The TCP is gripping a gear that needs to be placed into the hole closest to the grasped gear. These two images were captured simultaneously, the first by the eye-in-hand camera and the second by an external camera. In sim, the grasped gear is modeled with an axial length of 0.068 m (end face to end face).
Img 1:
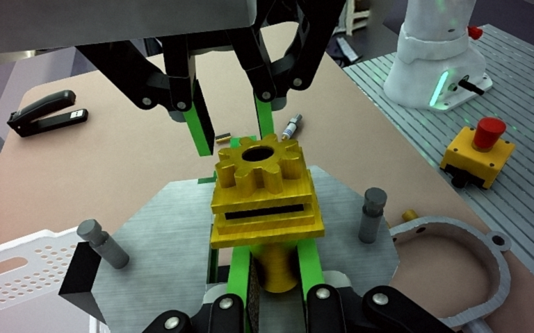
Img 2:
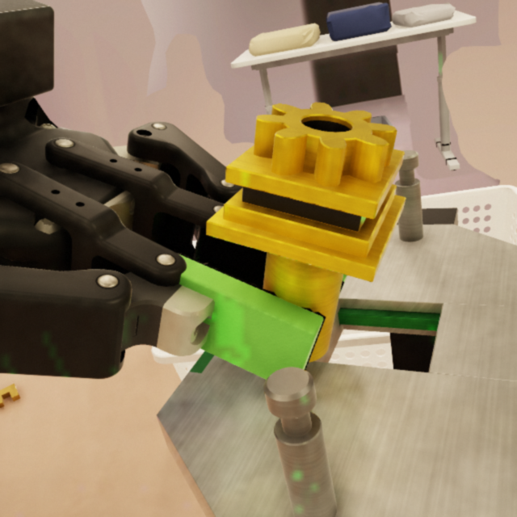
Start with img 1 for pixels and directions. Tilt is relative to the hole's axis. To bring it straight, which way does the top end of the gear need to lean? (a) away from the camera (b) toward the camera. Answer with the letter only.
b

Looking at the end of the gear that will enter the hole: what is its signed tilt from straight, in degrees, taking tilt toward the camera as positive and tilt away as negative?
16.5°

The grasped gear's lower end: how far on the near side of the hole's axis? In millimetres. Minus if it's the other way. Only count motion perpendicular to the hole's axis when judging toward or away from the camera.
25.2

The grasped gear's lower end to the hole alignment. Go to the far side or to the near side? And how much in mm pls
25.2 mm to the far side

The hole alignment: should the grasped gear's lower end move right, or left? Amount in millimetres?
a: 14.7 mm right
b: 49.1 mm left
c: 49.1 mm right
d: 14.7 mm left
d

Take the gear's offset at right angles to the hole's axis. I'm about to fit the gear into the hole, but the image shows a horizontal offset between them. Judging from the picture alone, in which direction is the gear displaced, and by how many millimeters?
Right, 14.7 mm.
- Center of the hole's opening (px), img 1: (241, 248)
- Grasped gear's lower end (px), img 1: (278, 274)
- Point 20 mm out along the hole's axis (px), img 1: (234, 229)
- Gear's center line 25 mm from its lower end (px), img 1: (272, 236)
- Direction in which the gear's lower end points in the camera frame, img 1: [0.14, 0.85, 0.51]
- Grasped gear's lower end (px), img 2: (293, 339)
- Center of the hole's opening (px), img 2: (378, 330)
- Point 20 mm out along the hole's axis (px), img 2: (372, 277)
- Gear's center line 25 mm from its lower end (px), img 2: (303, 271)
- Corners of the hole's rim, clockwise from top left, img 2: (338, 298), (442, 303), (428, 372), (308, 360)
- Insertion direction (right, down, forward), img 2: [0.19, 0.88, 0.43]
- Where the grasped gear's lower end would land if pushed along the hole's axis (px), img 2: (298, 363)
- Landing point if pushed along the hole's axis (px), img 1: (280, 281)
